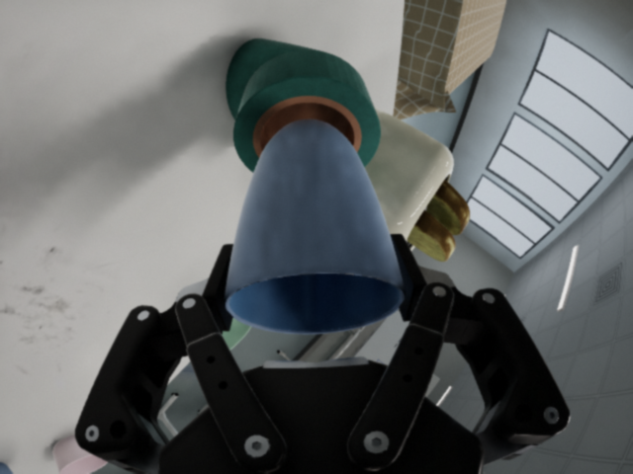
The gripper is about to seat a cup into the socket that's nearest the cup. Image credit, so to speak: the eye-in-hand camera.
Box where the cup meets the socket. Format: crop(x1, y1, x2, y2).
crop(130, 30, 480, 380)
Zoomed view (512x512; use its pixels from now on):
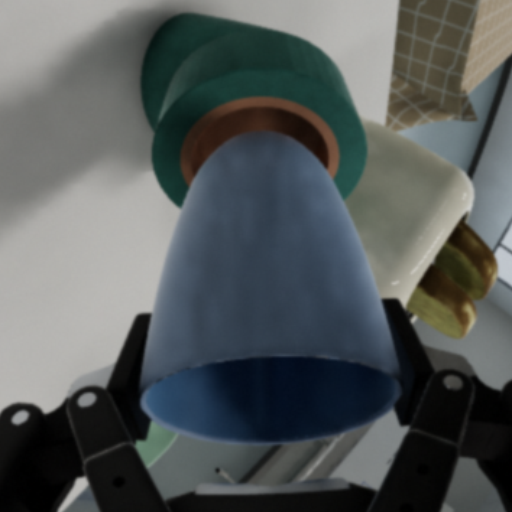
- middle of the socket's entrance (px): (260, 164)
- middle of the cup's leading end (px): (261, 173)
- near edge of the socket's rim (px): (257, 106)
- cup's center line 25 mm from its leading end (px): (262, 210)
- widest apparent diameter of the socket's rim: 138 px
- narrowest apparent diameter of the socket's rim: 104 px
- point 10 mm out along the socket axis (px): (260, 178)
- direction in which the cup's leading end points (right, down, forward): [-0.04, -0.82, 0.57]
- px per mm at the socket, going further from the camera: 1.6
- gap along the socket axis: 5.4 mm
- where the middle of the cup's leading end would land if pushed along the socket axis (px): (260, 166)

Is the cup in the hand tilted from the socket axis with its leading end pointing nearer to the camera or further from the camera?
further

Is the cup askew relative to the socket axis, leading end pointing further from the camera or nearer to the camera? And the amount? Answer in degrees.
4° further
